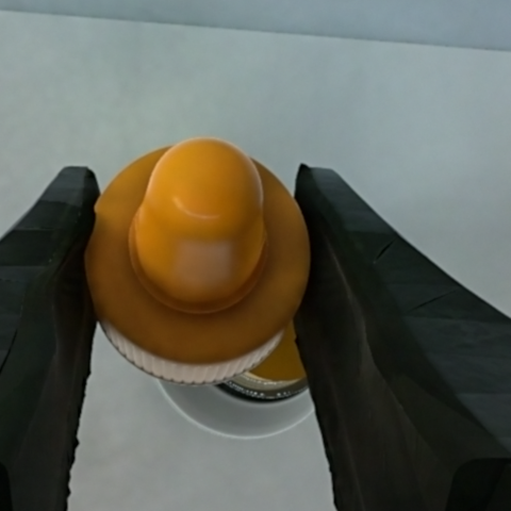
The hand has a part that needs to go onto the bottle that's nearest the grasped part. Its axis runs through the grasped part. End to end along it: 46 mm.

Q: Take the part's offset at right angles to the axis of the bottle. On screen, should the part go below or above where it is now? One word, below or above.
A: below
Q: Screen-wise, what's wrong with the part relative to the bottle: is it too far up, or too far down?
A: It's too far up on the screen.
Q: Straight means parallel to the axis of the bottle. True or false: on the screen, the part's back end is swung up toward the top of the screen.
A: True
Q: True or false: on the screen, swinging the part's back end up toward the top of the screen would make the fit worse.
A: True
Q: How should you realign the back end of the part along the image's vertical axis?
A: Tilt it down
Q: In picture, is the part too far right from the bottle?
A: No
